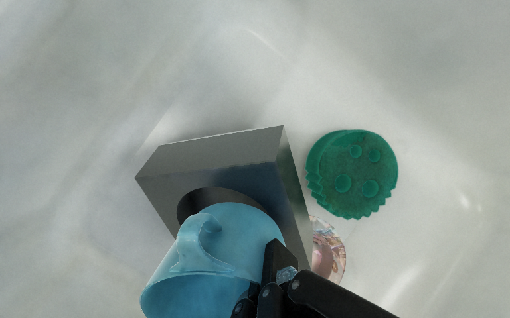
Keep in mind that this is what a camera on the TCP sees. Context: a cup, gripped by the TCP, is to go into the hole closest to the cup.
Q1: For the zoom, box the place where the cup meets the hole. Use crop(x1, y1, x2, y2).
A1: crop(160, 88, 390, 318)
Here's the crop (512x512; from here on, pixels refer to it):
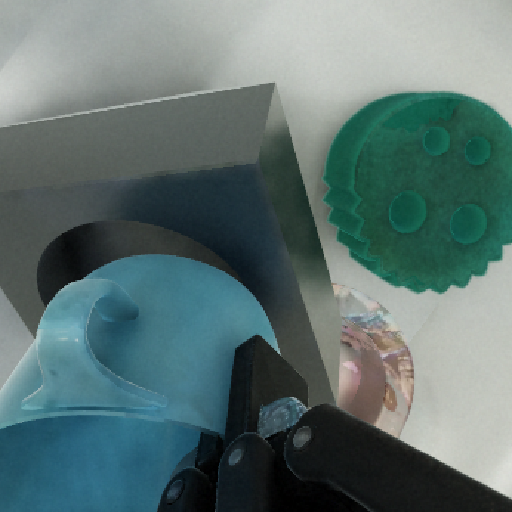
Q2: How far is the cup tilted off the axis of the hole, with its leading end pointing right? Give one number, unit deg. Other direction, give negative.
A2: -5.1
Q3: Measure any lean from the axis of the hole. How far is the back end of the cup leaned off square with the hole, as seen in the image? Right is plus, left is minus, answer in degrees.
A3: 5.1°
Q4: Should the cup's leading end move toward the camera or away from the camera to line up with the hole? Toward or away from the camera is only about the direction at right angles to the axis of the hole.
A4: away
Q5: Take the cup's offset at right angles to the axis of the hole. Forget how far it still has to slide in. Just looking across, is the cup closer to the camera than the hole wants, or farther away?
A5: closer
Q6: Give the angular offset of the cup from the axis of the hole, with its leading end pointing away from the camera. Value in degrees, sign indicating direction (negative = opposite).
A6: -0.4
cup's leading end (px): (171,317)
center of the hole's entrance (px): (144,304)
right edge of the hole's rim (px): (252,339)
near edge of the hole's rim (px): (167,228)
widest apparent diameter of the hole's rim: 227 px
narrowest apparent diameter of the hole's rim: 143 px
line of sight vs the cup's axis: 52.8°
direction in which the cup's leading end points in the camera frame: [0.10, -0.62, 0.78]
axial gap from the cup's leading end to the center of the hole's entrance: 0.0106 m
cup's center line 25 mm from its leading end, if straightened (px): (152,379)
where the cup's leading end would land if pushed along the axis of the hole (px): (178,294)
